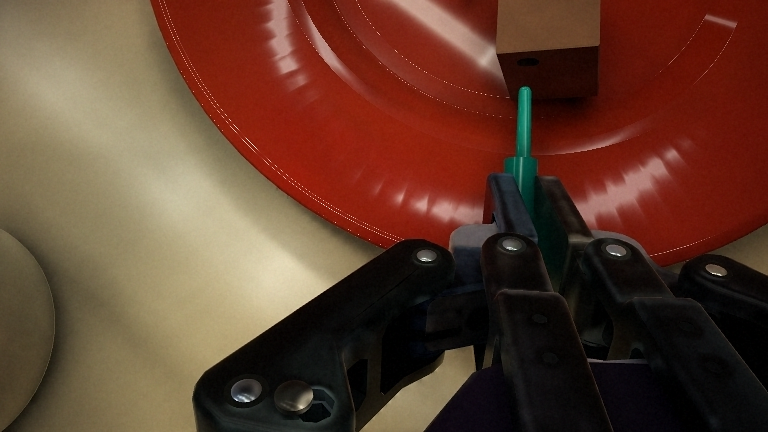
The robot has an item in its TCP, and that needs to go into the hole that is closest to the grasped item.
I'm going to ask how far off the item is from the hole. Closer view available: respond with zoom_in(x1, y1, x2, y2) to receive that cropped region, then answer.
zoom_in(440, 30, 610, 200)
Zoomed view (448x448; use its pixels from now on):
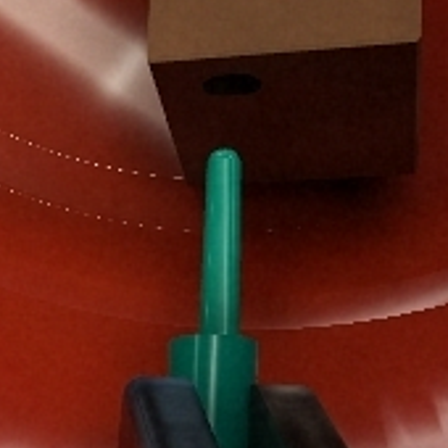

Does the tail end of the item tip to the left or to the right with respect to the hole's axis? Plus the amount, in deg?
right, 1°

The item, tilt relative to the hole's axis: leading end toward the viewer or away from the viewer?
toward

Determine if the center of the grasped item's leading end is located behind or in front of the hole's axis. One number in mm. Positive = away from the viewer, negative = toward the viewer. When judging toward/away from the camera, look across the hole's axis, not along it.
-2.3

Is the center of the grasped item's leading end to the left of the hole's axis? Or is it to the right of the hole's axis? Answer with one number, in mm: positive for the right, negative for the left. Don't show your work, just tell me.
-0.5

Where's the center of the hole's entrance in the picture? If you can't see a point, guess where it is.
(231,84)

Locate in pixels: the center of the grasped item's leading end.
(224,151)

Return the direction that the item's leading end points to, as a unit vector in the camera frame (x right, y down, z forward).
[0.05, -0.99, 0.11]

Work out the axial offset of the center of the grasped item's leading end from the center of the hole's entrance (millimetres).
9.2 mm

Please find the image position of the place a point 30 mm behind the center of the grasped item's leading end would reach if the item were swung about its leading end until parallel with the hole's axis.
(213,409)

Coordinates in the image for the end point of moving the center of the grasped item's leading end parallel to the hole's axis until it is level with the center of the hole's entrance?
(227,75)

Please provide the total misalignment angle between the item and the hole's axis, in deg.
6°
